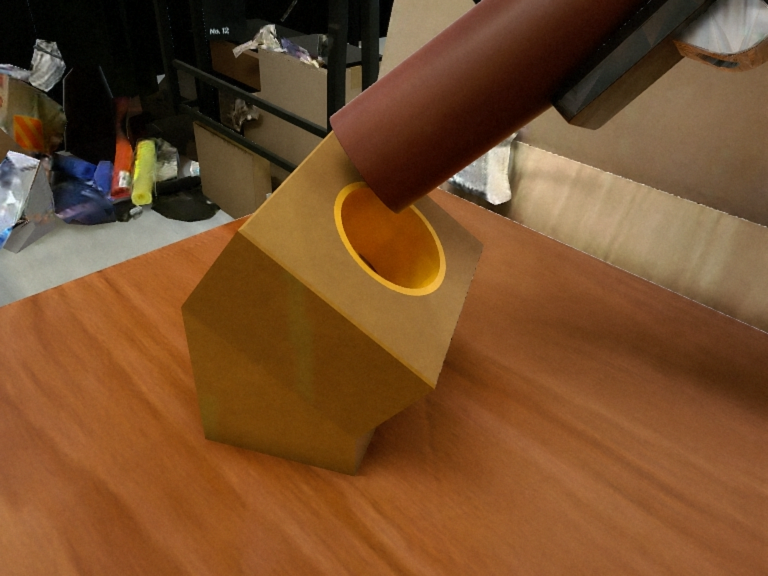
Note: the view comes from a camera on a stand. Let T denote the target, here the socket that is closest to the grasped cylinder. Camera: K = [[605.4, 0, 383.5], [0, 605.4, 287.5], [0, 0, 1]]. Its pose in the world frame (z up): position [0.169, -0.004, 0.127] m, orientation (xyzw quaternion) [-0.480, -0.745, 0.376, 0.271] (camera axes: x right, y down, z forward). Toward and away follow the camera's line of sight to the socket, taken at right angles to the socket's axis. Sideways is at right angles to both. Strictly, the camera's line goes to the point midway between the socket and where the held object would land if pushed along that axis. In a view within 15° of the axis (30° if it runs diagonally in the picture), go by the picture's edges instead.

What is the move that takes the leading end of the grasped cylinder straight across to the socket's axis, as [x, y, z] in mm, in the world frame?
[2.6, 12.9, -9.4]
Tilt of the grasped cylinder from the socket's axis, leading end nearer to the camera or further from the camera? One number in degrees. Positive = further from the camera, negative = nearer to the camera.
-25
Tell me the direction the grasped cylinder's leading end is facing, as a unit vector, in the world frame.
[0.42, -0.67, -0.61]
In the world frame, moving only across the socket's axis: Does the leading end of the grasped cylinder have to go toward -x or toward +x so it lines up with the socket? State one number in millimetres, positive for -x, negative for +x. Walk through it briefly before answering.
Move to the right ≈ 15.9 mm, along [-0.01, 0.81, -0.59]
Move further from the camera ≈ -2.8 mm, along [-1.00, -0.01, 0.01]
x: 15.9 × -0.01 + -2.8 × -1.0 = 2.6 mm
So: -2.6
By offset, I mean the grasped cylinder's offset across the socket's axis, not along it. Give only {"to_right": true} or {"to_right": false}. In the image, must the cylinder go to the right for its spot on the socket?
{"to_right": true}
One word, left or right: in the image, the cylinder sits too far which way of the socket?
left
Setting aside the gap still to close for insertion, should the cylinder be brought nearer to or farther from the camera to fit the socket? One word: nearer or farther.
nearer
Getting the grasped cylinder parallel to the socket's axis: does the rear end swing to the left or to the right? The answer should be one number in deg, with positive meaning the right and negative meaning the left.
-11
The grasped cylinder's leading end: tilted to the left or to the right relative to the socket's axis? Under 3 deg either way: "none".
left
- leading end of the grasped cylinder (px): [365, 166]
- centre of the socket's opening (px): [392, 236]
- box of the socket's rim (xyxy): [341, 187, 439, 288]
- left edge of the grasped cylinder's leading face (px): [330, 116]
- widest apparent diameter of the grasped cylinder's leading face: 118 px
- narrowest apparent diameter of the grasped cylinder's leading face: 17 px
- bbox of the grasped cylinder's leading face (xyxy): [329, 117, 398, 214]
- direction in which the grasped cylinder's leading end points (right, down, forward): [-0.81, 0.54, 0.23]
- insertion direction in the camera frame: [-0.58, 0.51, 0.64]
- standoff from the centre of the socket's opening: 7.0 mm
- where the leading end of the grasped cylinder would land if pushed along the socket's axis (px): [349, 184]
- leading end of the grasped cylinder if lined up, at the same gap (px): [410, 219]
